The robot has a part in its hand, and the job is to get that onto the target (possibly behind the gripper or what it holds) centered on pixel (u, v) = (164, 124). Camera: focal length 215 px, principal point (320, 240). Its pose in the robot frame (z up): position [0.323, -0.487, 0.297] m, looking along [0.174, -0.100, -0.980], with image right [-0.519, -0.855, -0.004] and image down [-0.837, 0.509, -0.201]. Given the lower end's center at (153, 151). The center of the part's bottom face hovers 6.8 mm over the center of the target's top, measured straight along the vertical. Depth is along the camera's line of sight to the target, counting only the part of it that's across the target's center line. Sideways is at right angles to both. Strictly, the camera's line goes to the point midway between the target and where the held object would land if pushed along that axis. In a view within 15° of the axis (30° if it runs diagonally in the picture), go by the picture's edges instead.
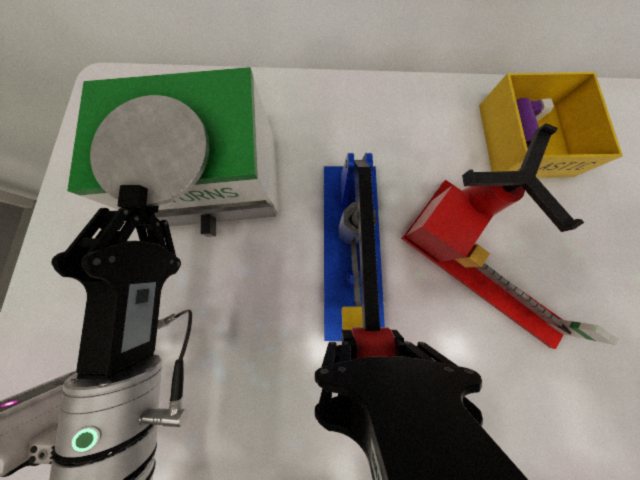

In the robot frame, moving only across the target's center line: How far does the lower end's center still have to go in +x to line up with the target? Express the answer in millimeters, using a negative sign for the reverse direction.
28.4
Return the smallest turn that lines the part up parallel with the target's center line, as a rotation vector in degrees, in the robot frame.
[3, 3, 0]
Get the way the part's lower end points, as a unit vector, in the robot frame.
[0.06, -0.05, -1.00]
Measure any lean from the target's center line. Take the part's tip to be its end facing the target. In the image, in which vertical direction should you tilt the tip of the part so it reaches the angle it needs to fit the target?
Down
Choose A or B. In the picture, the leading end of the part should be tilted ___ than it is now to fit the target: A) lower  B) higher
A
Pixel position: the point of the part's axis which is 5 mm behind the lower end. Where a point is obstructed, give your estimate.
(148, 148)
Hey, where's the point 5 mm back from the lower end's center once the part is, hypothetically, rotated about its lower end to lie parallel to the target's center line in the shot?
(148, 148)
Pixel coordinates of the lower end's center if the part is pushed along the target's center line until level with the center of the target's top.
(158, 155)
